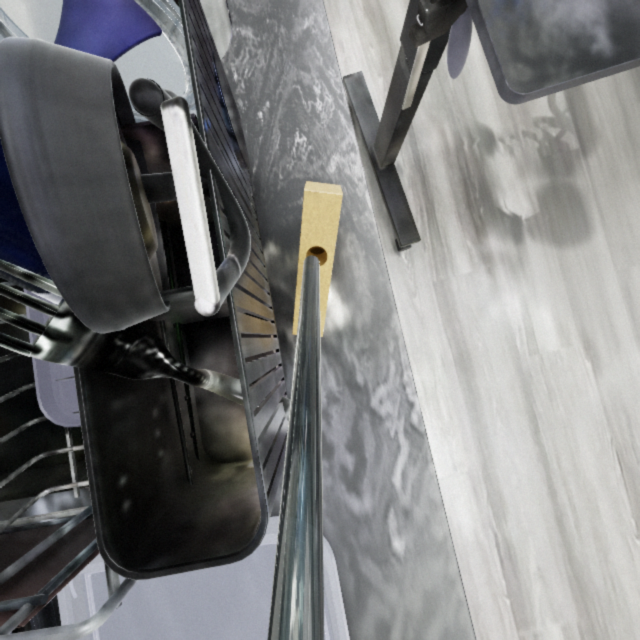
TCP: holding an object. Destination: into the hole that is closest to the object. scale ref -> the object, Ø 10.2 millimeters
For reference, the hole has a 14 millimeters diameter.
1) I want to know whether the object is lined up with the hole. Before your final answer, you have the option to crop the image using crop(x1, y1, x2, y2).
crop(260, 200, 360, 300)
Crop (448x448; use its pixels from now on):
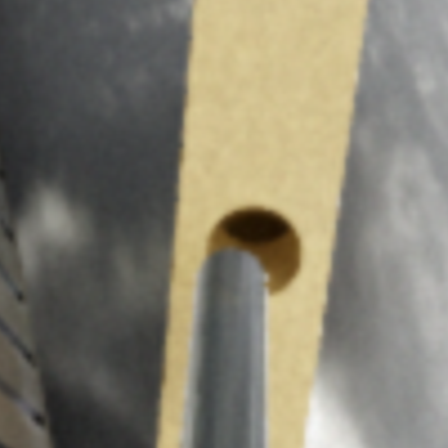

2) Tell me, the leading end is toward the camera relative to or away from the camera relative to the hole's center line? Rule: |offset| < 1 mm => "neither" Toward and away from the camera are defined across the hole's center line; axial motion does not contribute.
Away

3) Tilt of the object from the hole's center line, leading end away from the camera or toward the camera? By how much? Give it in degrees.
Toward, 1 degree

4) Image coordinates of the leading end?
(231, 281)

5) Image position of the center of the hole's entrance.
(253, 253)

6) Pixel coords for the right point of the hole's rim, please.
(302, 256)

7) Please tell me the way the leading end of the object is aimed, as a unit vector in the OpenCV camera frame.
[-0.01, -0.53, 0.85]

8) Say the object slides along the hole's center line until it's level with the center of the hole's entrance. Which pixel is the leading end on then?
(231, 274)

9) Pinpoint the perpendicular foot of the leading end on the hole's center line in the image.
(253, 261)

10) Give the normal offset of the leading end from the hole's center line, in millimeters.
4.5 mm
